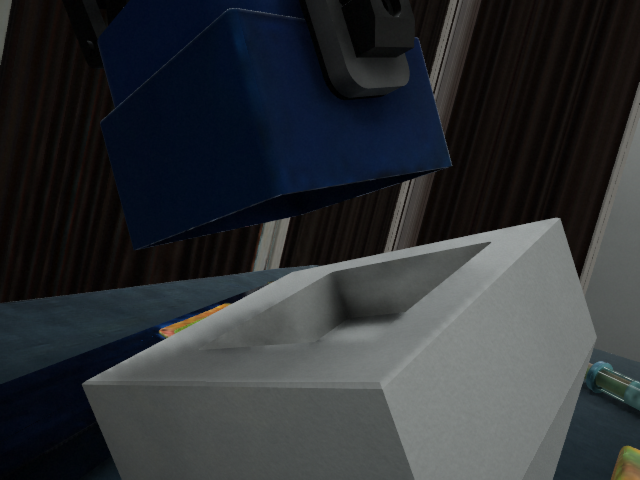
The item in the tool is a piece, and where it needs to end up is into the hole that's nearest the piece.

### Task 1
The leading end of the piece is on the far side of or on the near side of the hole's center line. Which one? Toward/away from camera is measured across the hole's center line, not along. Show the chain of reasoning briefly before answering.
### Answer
Leading end at (292, 208), hole at (346, 294)
Gap along the axis ≈ 28.1 mm
Pushed straight in, it lands at (328, 306)
Its miss has a component of 5.3 px to the near side
Scale that way ≈ 0.81 px/mm
Offset = 5.3 / 0.81 = 6.5 mm
Final answer: near side

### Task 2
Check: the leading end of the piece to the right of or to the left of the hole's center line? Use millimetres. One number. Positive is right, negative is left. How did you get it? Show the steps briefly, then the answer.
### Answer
Leading end at (292, 208), hole at (346, 294)
Gap along the axis ≈ 28.1 mm
Pushed straight in, it lands at (328, 306)
Its miss has a component of 20.7 px left
Scale that way ≈ 3.64 px/mm
Offset = 20.7 / 3.64 = 5.7 mm
Final answer: -5.7

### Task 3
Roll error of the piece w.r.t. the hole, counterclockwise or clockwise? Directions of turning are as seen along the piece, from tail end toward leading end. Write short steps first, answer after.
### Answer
Across its leading end, its midline runs from (190, 228) to (366, 193)
Matched to the hole, that would run from (194, 227) to (363, 194)
So it's rolled about 2° clockwise
Final answer: clockwise

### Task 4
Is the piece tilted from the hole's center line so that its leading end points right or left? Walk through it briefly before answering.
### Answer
Leading end at (292, 208)
50 mm back along its center line: (244, 24)
If it were straight, that would be at (225, 22)
The difference has a component of 16.7 px right
At about 3.87 px/mm, that's 16.7 / 3.87 = 4.3 mm
Its tail end leans asin(4.3 / 50) = 5° that way, so its leading end points left
Final answer: left

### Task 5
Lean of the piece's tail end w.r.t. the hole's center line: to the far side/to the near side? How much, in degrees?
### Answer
6° to the far side

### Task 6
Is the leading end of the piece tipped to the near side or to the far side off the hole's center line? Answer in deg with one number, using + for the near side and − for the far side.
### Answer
6
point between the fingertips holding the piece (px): (274, 135)
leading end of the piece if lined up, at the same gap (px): (312, 200)
